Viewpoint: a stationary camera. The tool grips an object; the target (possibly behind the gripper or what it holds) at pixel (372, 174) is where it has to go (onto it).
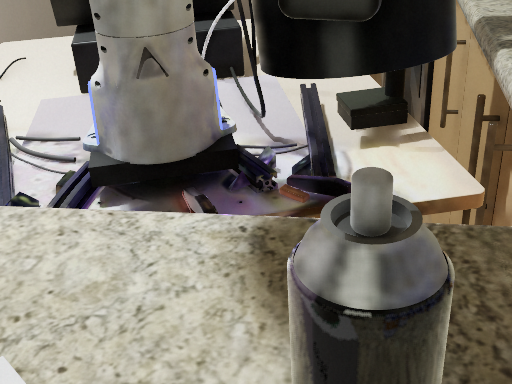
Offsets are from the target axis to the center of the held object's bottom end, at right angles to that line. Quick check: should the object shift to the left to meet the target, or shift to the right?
It should shift to the right.

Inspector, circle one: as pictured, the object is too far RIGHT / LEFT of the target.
Left

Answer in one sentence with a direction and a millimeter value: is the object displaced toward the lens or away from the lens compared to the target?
It is displaced 4 mm away from the lens.

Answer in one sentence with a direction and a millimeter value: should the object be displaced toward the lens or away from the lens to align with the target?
It should be displaced 4 mm toward the lens.

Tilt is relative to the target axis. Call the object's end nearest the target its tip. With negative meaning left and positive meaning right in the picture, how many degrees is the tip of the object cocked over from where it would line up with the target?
5.6°

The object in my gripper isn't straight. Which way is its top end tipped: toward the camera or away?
Away from the camera.
